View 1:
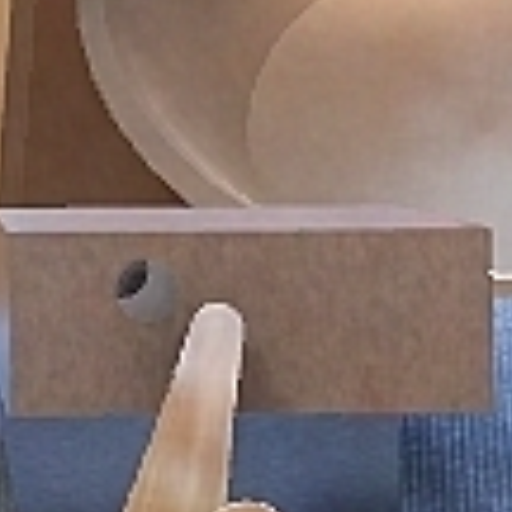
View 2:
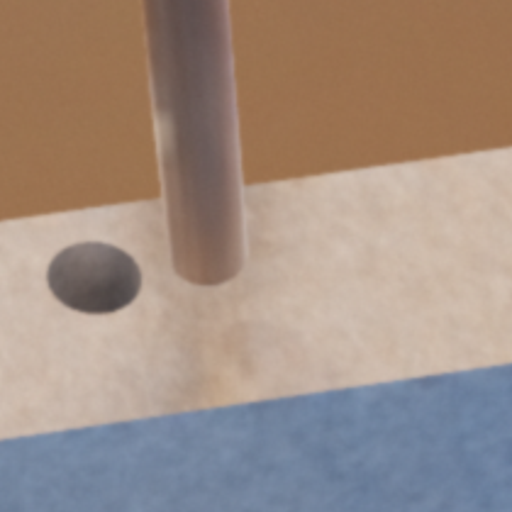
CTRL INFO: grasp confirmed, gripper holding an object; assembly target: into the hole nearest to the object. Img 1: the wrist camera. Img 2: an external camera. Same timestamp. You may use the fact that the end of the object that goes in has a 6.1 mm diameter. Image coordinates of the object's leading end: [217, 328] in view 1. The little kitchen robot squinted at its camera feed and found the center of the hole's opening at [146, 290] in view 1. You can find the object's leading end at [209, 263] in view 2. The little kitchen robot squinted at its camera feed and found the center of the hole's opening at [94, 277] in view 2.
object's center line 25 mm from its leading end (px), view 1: [208, 366]
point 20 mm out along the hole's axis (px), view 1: [164, 303]
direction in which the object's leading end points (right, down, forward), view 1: [0.12, 0.03, 0.99]
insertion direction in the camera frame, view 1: [-0.03, 0.11, 0.99]
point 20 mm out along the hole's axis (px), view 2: [113, 95]
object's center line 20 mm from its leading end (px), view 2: [194, 102]
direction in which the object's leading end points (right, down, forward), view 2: [0.06, 0.57, 0.82]
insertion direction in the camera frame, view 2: [-0.07, 0.65, 0.75]
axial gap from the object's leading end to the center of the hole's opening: 4.4 mm
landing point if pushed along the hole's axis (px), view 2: [204, 302]
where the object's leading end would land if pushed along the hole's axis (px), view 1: [212, 324]

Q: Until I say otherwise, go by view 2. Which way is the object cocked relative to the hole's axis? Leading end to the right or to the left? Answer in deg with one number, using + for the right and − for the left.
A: +7

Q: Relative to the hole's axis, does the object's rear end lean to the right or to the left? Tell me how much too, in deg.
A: 7° left

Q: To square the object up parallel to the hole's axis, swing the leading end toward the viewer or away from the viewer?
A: toward

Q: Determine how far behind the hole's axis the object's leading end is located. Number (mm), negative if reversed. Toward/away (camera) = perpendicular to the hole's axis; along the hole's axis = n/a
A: -1.2

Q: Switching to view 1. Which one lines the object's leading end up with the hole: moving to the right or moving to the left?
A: left

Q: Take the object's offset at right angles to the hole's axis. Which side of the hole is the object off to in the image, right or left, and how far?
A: Right, 7.3 mm

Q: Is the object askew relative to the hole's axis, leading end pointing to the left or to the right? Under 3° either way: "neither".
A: right

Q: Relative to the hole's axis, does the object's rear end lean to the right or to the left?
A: left

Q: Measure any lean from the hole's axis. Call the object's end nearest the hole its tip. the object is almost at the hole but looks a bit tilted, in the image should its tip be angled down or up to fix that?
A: its tip should be angled down.

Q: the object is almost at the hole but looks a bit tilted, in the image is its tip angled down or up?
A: its tip is angled up.
